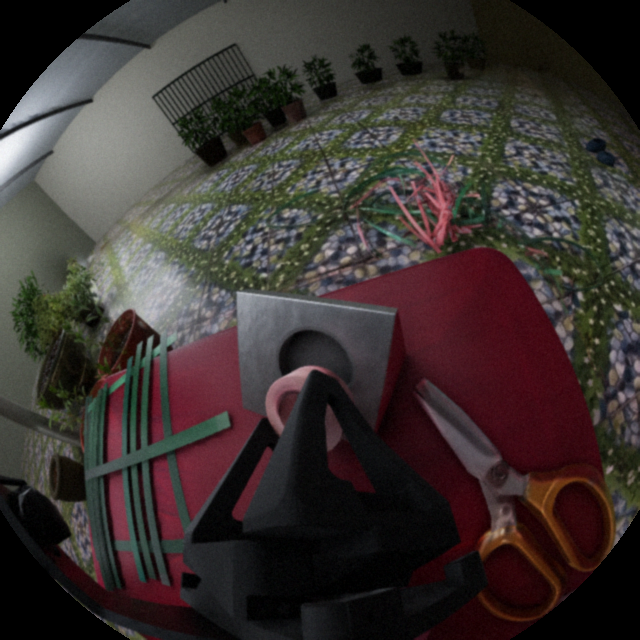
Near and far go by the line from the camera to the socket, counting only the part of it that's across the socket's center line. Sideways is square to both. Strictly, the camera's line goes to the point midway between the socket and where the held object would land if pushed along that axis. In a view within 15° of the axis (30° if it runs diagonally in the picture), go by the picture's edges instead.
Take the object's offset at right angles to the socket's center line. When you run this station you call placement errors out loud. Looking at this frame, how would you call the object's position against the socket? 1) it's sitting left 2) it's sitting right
2
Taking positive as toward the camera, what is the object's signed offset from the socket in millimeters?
-8 mm
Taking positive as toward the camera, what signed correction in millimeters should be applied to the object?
+8 mm
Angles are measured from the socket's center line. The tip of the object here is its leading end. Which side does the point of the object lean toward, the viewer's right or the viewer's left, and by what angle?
The viewer's right, 8°
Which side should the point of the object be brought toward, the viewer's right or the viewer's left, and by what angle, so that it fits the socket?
The viewer's left, 8°
